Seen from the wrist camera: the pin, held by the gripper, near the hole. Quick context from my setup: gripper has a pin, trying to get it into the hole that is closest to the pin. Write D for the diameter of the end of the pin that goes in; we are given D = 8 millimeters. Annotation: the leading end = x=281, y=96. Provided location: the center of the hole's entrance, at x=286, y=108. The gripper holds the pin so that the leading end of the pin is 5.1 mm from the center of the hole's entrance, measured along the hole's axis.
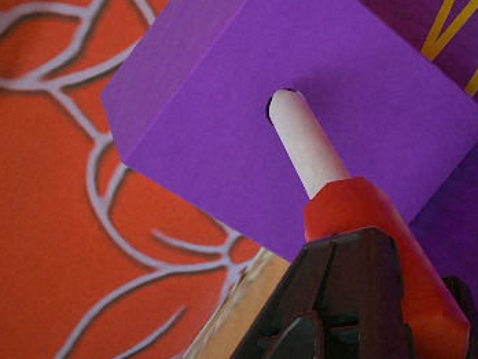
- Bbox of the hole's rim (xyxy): [265, 88, 306, 128]
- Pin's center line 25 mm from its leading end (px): x=313, y=155
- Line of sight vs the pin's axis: 30°
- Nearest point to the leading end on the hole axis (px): x=293, y=116
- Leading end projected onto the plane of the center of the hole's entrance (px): x=274, y=89
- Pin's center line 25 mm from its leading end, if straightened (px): x=322, y=142
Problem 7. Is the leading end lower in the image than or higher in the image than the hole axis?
Higher
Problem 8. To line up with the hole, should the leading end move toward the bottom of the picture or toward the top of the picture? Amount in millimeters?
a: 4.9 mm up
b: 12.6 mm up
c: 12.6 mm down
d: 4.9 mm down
d
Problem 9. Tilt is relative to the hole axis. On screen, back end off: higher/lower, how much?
Lower, 6°
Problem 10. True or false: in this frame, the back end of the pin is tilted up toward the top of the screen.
False
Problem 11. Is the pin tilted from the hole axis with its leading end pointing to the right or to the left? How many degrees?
4° right
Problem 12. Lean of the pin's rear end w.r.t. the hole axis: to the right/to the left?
Left
